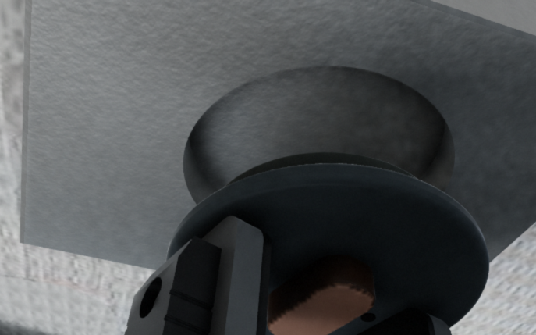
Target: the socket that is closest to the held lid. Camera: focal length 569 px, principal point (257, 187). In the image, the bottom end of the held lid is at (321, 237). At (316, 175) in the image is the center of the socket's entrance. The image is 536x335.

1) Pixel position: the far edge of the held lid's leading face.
(324, 302)
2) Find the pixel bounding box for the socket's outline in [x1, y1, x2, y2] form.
[183, 65, 454, 253]
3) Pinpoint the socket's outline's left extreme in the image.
(185, 183)
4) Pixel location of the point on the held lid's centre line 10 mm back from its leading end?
(322, 278)
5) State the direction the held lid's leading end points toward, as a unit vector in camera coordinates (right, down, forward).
[0.04, -0.73, 0.69]
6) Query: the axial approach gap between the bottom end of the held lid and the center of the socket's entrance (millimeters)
21.1
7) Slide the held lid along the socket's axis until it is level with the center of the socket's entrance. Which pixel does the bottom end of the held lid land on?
(317, 164)
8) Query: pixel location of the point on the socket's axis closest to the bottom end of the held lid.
(320, 248)
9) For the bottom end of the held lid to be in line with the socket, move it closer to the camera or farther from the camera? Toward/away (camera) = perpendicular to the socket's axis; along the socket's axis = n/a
Farther
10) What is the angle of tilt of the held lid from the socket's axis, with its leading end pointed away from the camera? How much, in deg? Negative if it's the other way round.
2
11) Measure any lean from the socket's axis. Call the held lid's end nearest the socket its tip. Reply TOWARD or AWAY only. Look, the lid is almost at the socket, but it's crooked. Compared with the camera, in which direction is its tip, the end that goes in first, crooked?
AWAY
